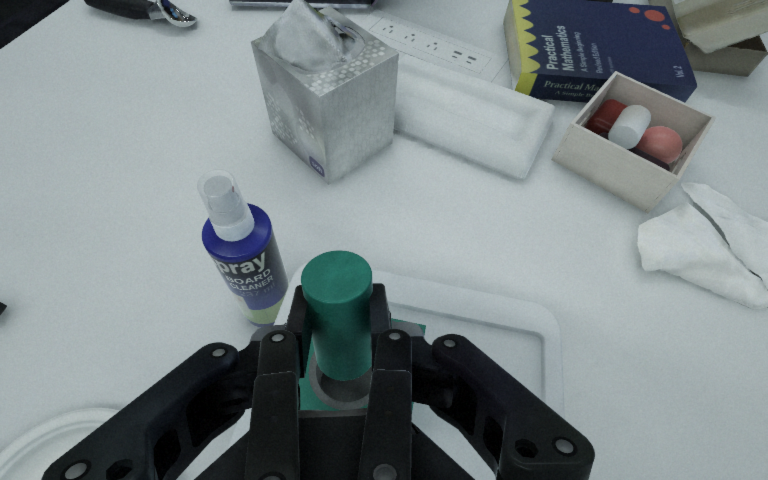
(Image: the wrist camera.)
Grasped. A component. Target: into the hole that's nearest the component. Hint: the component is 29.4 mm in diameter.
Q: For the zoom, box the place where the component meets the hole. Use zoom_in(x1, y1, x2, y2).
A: zoom_in(230, 230, 440, 440)
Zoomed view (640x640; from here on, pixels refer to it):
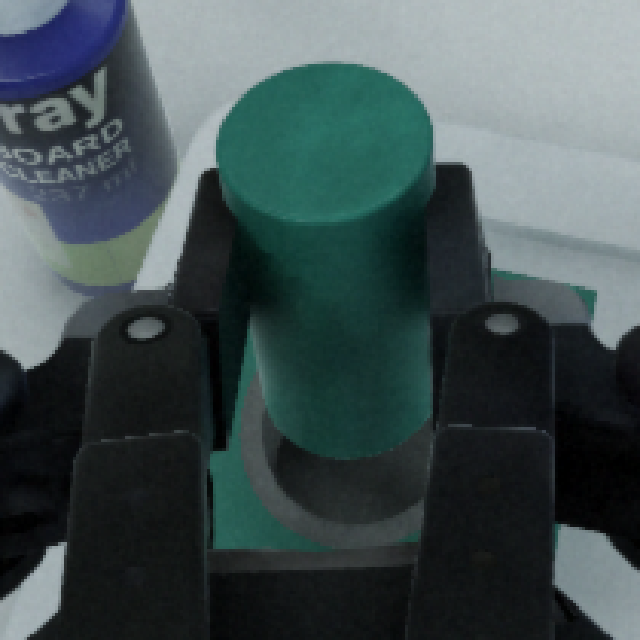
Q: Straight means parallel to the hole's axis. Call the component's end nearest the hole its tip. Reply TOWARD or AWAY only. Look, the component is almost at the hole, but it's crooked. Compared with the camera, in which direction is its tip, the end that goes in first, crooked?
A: TOWARD
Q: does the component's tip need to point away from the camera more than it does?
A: yes
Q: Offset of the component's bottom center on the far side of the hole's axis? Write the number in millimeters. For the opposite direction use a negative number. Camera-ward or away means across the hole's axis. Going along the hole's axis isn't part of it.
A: 0.6
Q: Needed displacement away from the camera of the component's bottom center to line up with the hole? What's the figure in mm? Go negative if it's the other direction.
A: -0.6
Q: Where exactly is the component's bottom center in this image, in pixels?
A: (352, 379)
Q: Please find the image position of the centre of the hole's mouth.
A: (358, 424)
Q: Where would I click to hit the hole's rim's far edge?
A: (349, 331)
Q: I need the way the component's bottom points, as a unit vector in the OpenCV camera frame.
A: [0.00, 0.73, 0.69]
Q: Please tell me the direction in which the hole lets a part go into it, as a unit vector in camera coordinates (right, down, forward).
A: [-0.04, 0.54, 0.84]
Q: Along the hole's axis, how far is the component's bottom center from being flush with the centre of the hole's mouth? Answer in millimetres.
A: 23.8 mm
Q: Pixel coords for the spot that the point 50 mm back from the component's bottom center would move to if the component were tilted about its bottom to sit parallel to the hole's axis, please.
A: (339, 261)
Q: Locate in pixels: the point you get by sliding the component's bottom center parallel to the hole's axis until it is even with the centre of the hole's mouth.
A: (356, 421)
